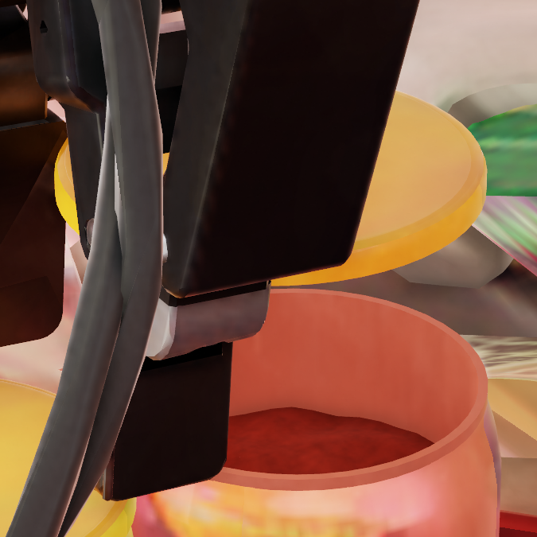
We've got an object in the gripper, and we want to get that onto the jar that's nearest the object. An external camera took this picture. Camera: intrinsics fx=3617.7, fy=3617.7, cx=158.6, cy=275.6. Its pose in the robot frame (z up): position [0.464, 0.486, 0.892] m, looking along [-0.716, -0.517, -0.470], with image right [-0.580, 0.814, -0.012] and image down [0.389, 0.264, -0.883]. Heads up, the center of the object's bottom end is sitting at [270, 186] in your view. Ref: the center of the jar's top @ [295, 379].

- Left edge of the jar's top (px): [100, 378]
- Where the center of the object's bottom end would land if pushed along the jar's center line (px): [269, 388]

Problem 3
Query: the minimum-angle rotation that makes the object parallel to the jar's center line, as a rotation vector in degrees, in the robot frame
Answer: [0, 0, 0]

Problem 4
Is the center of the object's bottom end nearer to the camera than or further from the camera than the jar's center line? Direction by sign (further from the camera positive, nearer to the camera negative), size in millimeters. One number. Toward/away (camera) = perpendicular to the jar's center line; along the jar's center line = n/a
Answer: -2.8

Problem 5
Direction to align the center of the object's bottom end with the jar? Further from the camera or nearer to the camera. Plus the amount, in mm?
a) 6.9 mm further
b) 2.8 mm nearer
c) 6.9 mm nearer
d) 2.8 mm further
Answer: d

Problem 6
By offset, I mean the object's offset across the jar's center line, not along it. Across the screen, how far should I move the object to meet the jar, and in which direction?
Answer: 4.0 mm to the right

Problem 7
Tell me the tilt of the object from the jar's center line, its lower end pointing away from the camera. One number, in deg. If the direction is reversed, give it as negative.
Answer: -0.5

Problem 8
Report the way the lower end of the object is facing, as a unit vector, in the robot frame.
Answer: [0.01, 0.01, -1.00]
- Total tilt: 0.6 degrees
